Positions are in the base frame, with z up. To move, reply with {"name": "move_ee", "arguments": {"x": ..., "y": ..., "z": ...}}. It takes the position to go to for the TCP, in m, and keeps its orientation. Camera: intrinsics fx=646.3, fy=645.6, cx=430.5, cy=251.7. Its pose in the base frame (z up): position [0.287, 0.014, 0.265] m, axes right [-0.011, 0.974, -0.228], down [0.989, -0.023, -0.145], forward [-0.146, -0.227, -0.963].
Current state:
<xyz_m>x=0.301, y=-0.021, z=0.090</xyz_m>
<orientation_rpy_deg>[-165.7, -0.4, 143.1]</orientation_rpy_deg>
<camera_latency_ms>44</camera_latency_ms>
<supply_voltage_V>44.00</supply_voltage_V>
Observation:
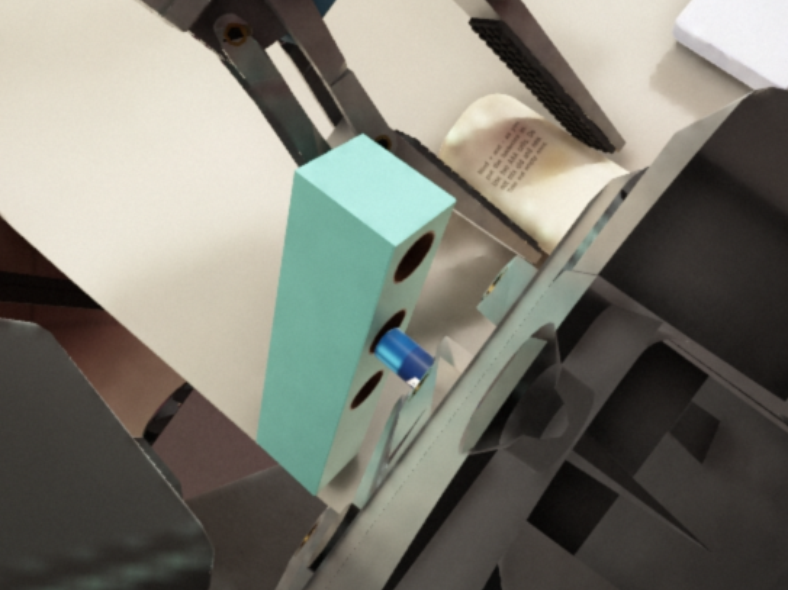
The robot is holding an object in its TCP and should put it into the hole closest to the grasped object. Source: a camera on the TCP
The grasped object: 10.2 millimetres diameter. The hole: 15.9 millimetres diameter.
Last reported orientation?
[-165.7, -0.4, 143.1]
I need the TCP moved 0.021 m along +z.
{"name": "move_ee", "arguments": {"x": 0.301, "y": -0.021, "z": 0.111}}
